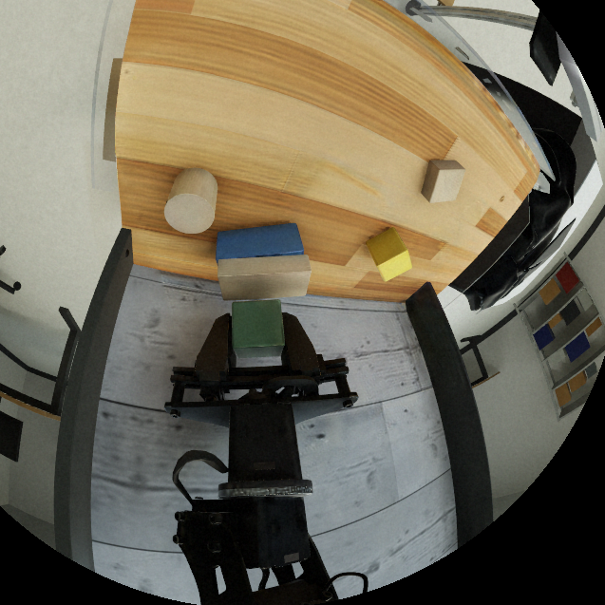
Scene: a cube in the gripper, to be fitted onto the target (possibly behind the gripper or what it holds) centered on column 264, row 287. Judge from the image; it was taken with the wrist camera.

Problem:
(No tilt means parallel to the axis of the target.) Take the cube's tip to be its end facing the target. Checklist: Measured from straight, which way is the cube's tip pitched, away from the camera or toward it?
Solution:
The tip is pitched 6° toward the camera.
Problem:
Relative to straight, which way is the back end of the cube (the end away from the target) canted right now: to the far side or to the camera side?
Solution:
Far side
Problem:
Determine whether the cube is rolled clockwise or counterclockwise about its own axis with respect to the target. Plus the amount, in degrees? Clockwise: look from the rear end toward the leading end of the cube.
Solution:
0°
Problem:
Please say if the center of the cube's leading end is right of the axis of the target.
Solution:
No
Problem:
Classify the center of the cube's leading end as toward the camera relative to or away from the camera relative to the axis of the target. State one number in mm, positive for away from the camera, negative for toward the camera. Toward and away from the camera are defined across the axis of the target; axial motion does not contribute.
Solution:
+7
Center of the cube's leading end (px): (256, 309)
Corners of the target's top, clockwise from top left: (217, 276), (312, 270), (306, 295), (222, 301)
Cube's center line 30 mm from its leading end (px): (259, 352)
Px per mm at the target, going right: 1.5
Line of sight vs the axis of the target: 55°
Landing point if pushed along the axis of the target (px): (255, 293)
